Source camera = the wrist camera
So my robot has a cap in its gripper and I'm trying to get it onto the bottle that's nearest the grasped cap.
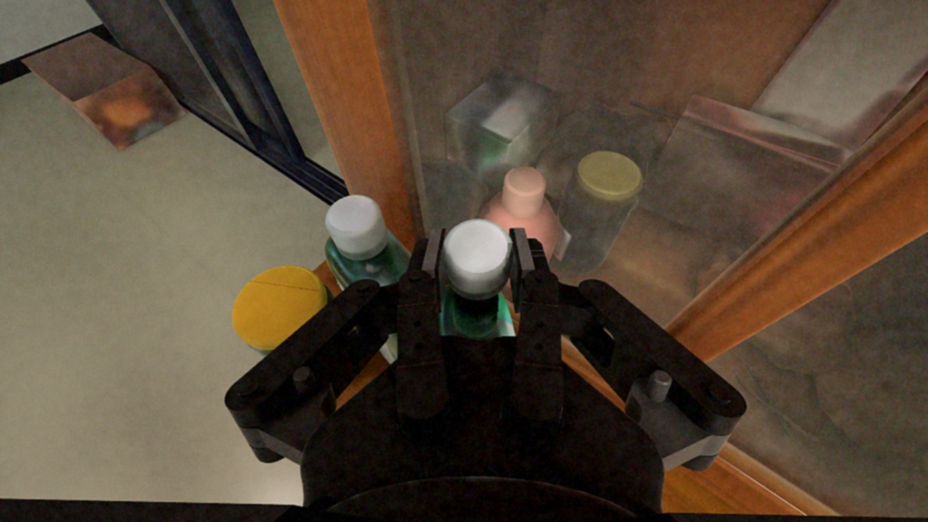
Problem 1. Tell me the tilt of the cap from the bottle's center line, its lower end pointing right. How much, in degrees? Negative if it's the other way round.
0
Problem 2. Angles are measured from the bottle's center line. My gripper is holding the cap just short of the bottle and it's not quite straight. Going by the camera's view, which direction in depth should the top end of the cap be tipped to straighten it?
Away from the camera
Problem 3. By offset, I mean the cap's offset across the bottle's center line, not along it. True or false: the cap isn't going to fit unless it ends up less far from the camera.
True
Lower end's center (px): x=477, y=270
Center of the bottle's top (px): x=475, y=298
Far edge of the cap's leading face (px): x=478, y=242
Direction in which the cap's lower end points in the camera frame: [0.02, 0.45, 0.90]
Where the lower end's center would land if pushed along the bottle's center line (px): x=477, y=276
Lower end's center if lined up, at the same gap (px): x=476, y=292
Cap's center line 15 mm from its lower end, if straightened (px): x=478, y=252
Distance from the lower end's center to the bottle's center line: 12.1 mm
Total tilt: 6°
